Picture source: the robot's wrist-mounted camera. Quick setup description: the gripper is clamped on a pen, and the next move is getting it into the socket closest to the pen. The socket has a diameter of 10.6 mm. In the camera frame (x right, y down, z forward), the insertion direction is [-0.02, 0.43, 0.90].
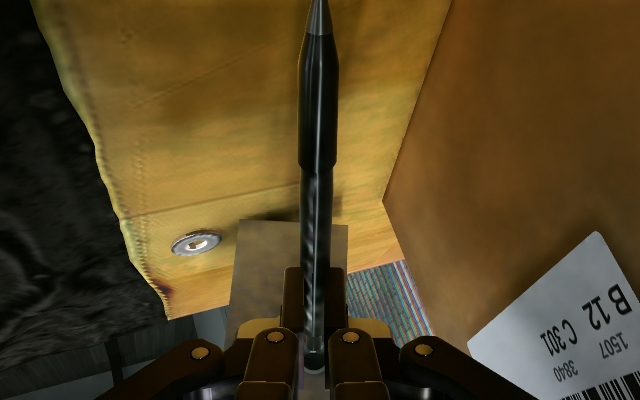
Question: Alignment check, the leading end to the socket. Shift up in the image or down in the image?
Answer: down
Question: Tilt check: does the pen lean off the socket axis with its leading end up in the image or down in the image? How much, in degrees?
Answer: down, 20°
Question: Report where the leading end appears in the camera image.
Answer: (313, 344)
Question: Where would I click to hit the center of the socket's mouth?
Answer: (313, 356)
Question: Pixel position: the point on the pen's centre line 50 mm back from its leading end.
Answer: (315, 262)
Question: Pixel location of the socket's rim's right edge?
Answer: (327, 356)
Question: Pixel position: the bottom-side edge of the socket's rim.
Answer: (313, 370)
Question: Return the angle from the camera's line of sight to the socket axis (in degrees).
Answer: 10°
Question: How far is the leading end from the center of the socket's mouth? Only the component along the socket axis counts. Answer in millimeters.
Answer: Can't tell exactly from nearly end-on: about 0 to 13 mm. A look from the side would help.
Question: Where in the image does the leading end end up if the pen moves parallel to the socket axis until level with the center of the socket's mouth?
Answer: (313, 345)
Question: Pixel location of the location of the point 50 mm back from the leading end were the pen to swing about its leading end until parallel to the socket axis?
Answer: (316, 312)
